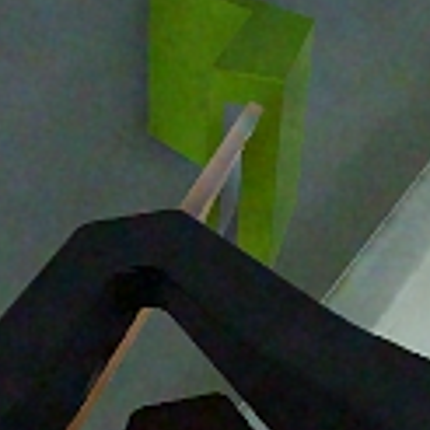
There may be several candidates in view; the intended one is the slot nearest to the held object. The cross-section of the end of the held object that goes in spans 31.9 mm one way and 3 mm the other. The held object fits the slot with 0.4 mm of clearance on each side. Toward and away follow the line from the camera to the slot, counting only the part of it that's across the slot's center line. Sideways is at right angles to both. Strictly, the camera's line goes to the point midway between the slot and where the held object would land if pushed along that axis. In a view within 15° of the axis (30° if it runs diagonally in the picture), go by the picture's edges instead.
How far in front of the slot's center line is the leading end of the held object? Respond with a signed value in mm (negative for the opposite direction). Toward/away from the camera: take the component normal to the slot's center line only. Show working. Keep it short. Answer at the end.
Leading end at (224, 166), slot at (230, 183)
Gap along the axis ≈ 2.1 mm
Pushed straight in, it lands at (227, 160)
Its miss has a component of 18.3 px toward the viewer
Scale that way ≈ 4.04 px/mm
Offset = 18.3 / 4.04 = 4.5 mm
Answer: 4.5
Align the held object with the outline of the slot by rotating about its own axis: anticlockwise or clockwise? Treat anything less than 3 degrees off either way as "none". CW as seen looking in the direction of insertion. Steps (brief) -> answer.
Across its leading end, its midline runs from (217, 162) to (231, 170)
Matched to the slot, that would run from (217, 164) to (231, 168)
So it's rolled about 21° clockwise
Answer: anticlockwise
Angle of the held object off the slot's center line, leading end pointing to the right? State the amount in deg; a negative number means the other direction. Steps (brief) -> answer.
Leading end at (224, 166)
50 mm back along its center line: (104, 358)
If it were straight, that would be at (115, 365)
The difference has a component of 13.1 px to the left
At about 7.61 px/mm, that's 13.1 / 7.61 = 1.7 mm
Its tail end leans asin(1.7 / 50) = 2° that way, so its leading end points to the right
Answer: 2
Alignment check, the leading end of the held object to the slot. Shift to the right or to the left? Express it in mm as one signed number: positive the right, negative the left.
2.5
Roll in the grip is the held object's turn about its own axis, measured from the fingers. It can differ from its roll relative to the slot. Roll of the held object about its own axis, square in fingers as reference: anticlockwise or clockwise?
clockwise
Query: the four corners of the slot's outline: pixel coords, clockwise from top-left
(224, 110), (243, 113), (235, 249), (218, 245)
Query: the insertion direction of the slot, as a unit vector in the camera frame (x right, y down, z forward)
[0.31, -0.41, 0.86]
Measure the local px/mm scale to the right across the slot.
5.0
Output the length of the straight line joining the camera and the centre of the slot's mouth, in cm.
13.7 cm
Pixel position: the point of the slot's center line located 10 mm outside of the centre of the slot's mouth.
(215, 212)
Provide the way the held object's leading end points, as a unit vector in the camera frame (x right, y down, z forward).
[0.34, -0.39, 0.85]
